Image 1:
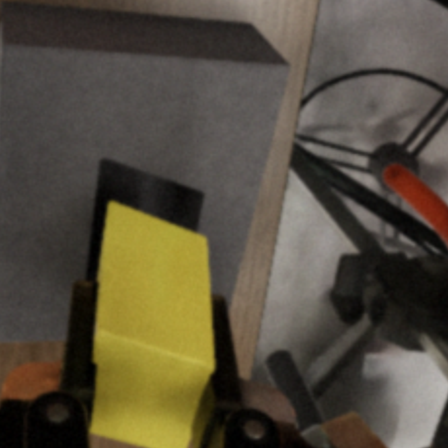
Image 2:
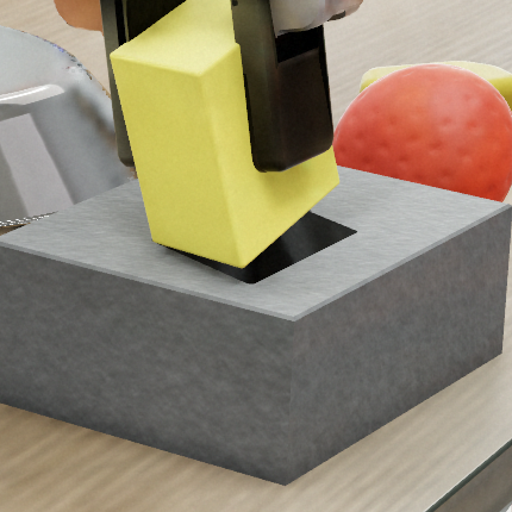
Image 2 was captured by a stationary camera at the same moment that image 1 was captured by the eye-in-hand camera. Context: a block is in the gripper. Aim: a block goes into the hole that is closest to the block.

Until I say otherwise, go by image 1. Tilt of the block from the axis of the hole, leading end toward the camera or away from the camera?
toward

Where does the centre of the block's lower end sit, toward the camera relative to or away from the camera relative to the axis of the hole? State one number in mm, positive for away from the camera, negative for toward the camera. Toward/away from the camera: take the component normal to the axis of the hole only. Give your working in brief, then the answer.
Image 1: leading end at [148, 269], hole at [143, 240]
Image 2: leading end at [247, 213], hole at [255, 235]
Let g be the gap along the axis, d the offset away from image 1's camera, and s the offset to the right in image 1
s ≈ -1.0 mm
In image 1 it looks 7.8 mm out along the axis: 0.6 g + 0.8 d = 7.8
In image 2 it looks 4.3 mm out along the axis: 0.95 g - 0.31 d - 0.05 s = 4.3
Solving: g = 6.2 mm, d = 5.1 mm
So: 5.1

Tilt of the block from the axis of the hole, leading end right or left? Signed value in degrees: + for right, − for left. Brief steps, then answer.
Leading end at [148, 269]
30 mm back along its center line: [146, 363]
If it were straight, that would be at [171, 347]
The difference has a component of 29.0 px left
At about 4.23 px/mm, that's 29.0 / 4.23 = 6.9 mm
Its tail end leans asin(6.9 / 30) = 13° that way, so its leading end points right
So: 13
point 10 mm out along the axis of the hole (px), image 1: [150, 262]
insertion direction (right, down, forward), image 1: [-0.21, -0.50, 0.84]
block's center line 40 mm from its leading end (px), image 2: [206, 25]
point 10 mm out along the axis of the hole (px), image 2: [258, 188]
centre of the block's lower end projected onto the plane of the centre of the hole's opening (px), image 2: [246, 243]
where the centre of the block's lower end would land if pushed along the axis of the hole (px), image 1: [144, 255]

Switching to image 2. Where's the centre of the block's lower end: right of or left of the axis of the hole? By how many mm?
left, 1.8 mm

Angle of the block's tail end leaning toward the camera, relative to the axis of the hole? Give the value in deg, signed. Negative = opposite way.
5

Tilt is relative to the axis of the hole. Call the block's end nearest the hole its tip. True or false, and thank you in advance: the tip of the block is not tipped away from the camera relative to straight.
False

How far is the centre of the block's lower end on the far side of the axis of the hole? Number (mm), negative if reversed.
-4.8

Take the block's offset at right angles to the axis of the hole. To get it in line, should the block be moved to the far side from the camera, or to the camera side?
To the far side from the camera, 4.8 mm.
